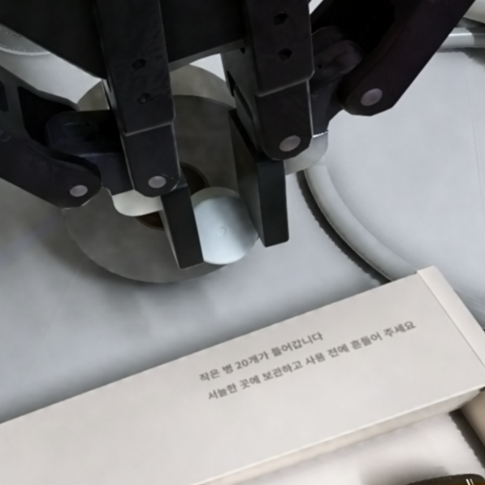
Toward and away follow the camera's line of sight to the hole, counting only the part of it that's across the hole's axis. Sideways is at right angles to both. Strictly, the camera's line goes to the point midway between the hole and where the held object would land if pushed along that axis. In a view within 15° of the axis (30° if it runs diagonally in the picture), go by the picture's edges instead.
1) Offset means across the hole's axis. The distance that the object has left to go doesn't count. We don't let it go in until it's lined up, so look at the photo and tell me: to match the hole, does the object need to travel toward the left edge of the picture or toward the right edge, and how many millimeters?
Toward the left edge, 11 mm
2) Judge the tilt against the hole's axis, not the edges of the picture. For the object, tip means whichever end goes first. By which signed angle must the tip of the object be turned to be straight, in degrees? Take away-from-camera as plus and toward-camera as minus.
-14°
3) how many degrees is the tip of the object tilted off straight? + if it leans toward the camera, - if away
-14°
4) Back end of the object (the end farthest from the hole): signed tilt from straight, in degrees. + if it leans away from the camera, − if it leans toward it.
-14°
